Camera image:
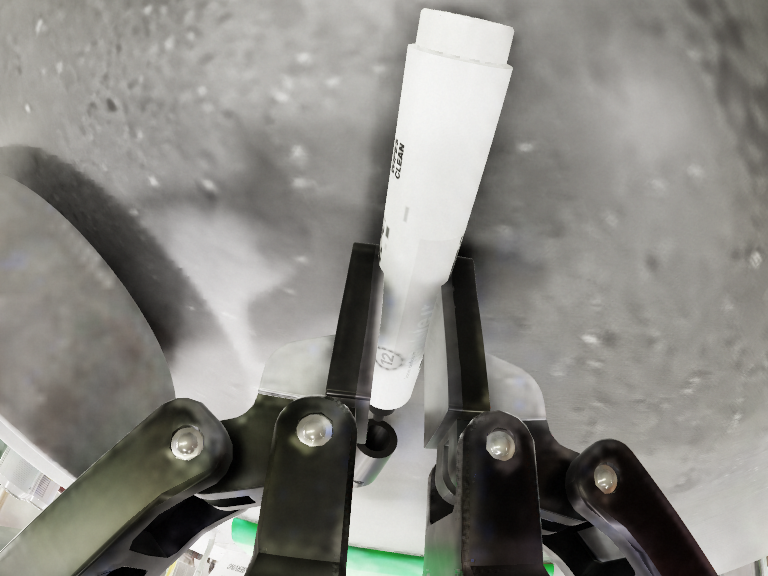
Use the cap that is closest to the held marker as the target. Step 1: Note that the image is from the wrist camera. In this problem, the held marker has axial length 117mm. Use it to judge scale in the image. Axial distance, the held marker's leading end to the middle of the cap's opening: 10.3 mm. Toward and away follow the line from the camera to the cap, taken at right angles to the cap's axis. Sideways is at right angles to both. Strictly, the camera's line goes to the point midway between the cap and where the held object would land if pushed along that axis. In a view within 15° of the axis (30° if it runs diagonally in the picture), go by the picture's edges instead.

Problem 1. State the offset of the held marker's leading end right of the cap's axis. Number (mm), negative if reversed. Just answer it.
-2.9
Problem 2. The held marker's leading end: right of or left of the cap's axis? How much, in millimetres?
Left, 2.9 mm
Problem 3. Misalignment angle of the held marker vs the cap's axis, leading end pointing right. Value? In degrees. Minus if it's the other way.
7.5
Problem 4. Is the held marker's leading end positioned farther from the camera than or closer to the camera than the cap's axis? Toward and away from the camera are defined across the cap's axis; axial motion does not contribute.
Farther
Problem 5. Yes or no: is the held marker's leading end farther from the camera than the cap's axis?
Yes
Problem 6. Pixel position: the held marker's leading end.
(377, 419)
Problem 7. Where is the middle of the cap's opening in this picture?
(376, 438)
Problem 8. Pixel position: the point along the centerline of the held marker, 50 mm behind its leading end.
(401, 321)
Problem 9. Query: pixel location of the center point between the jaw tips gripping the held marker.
(408, 278)
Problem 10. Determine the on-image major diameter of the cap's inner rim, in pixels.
29 px
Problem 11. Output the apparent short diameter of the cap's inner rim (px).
25 px
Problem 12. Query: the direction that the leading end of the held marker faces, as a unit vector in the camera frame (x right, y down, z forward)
[-0.13, 0.73, 0.67]
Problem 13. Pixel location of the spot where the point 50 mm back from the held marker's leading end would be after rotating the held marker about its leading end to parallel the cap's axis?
(430, 325)
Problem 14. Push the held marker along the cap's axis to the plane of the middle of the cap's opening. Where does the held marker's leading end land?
(370, 431)
